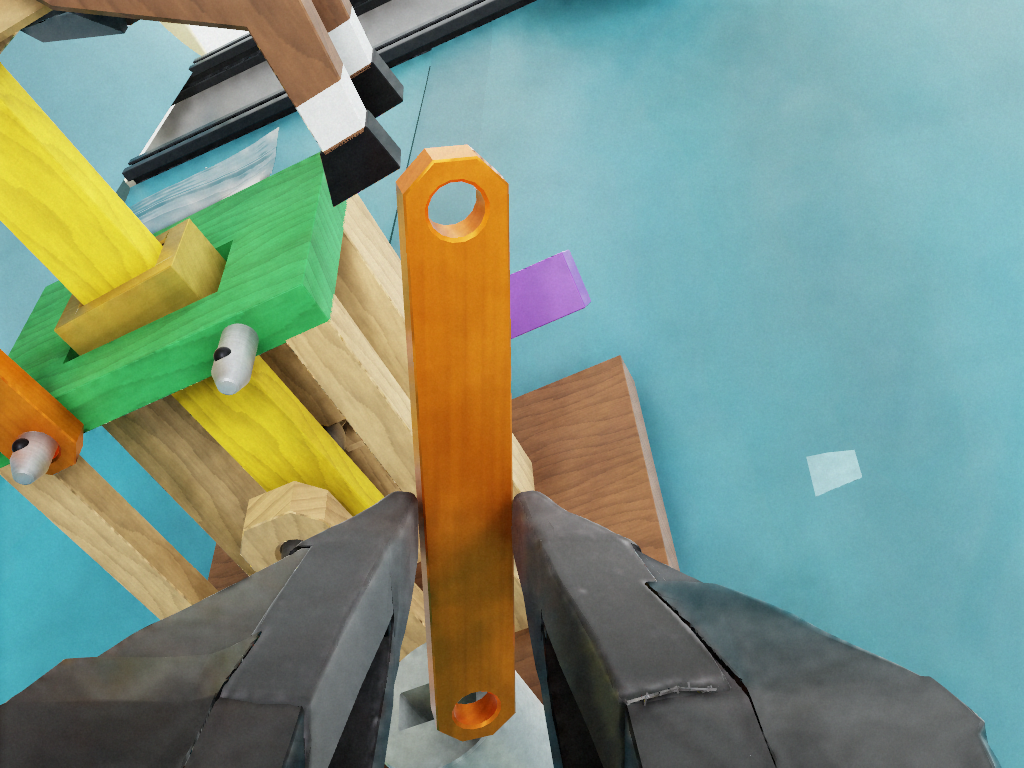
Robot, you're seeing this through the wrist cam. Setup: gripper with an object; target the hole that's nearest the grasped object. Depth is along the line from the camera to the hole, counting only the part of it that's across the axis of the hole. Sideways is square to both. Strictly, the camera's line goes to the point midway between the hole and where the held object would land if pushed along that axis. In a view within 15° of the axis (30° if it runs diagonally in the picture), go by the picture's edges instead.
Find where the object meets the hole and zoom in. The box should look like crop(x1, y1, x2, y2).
crop(220, 338, 650, 768)
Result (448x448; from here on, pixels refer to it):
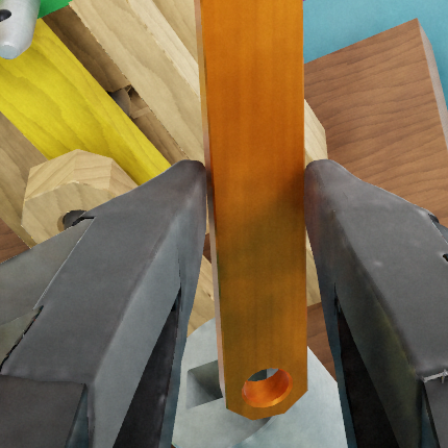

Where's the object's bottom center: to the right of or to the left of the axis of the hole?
Right

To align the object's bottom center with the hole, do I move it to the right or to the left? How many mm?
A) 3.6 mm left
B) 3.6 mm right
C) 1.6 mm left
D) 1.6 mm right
C

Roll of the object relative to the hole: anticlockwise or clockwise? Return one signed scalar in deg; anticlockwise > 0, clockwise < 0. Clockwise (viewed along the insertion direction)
15

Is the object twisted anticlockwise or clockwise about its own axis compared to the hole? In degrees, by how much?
15 degrees anticlockwise

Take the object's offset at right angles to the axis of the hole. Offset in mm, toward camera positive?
14.6 mm

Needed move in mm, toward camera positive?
-14.6 mm

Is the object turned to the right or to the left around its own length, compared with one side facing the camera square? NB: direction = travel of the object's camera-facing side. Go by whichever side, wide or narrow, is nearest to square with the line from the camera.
Right

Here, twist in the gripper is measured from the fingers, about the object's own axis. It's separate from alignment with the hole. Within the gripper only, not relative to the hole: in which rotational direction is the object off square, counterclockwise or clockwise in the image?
Counterclockwise

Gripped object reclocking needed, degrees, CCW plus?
-14°

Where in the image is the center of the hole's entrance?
(226, 376)

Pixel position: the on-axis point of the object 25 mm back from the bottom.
(259, 292)

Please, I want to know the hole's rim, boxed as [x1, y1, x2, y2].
[185, 343, 267, 410]

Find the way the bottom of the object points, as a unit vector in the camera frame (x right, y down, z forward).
[0.01, 0.87, 0.49]

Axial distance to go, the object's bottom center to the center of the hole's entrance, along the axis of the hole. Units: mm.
3.6 mm

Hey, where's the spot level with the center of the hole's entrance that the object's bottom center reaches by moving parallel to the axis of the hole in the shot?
(273, 415)

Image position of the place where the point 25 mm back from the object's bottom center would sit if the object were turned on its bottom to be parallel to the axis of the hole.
(192, 324)

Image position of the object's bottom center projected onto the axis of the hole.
(216, 365)
